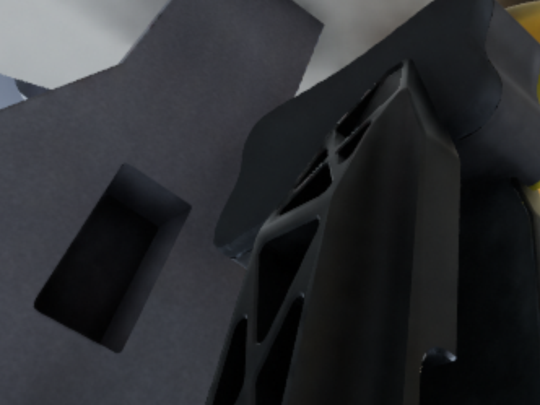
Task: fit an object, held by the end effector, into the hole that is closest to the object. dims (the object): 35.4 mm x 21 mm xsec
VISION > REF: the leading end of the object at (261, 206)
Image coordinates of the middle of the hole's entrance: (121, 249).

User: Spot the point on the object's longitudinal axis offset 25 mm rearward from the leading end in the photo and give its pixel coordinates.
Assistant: (338, 162)
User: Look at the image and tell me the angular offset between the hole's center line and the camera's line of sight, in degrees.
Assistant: 22°
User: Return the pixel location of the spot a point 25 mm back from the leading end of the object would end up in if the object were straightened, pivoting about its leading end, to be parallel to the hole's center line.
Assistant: (324, 171)
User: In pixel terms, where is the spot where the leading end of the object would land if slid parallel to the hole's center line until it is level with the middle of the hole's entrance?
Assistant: (197, 241)
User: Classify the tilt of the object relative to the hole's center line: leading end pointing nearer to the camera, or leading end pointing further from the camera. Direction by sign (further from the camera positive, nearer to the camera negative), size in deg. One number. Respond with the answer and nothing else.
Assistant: -11
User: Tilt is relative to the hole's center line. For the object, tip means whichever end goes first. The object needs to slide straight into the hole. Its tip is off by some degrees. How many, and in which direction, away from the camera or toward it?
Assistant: 11 degrees, toward the camera.
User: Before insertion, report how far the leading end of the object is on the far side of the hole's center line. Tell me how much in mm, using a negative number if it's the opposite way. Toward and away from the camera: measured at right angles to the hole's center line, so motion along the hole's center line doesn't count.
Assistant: 18.2
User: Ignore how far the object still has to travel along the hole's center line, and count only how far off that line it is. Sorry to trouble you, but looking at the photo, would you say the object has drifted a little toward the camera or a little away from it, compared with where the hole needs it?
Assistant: away
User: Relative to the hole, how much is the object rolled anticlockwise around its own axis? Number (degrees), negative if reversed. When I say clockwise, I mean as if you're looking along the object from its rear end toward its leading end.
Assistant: 1
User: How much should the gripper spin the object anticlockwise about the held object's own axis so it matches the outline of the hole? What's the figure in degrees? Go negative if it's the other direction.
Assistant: -1
